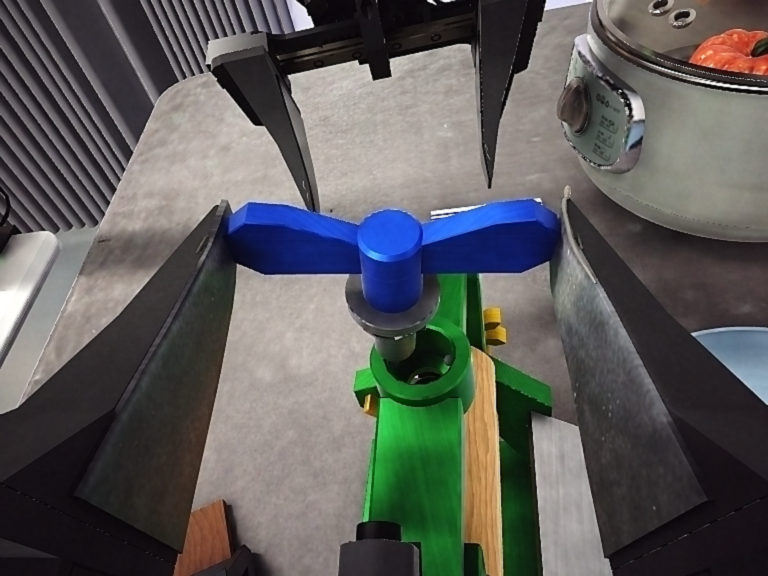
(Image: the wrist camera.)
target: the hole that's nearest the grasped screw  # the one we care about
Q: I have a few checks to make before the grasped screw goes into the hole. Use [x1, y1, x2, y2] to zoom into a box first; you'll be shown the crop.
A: [310, 220, 490, 400]
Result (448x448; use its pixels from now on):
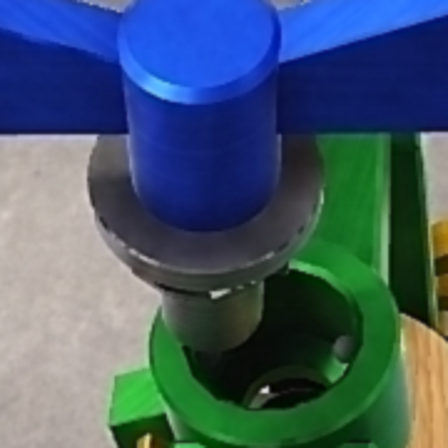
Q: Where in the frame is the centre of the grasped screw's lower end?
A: [212, 312]
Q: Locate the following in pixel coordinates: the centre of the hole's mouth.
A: [272, 332]
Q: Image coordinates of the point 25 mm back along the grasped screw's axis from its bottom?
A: [206, 198]
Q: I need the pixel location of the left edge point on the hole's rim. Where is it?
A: [188, 353]
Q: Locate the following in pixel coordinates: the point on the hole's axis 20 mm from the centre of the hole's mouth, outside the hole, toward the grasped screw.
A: [247, 227]
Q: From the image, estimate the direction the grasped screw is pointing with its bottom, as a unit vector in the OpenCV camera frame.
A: [0.04, 0.56, 0.83]
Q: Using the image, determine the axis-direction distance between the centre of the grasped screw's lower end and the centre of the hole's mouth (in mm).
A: 1.3
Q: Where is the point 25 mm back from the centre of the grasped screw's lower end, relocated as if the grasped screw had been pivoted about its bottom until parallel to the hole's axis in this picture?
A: [173, 176]
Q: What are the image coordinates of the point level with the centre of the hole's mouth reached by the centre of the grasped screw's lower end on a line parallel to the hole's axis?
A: [213, 318]
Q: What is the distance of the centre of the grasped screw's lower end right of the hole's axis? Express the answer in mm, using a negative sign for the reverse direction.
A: -6.3
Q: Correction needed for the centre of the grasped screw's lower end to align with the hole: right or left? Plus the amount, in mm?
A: 6.3 mm right
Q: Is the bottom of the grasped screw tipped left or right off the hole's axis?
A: Left
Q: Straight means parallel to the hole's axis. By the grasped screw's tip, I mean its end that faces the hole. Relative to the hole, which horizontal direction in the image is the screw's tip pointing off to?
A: Left
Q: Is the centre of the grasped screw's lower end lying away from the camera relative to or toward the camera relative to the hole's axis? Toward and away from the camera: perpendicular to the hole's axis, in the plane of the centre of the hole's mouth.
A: Away
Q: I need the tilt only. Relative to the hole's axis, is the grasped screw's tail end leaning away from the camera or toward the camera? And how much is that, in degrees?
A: 9° toward
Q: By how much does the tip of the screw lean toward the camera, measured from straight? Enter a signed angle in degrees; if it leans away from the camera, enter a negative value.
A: -9°
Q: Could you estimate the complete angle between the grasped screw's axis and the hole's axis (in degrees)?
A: 11
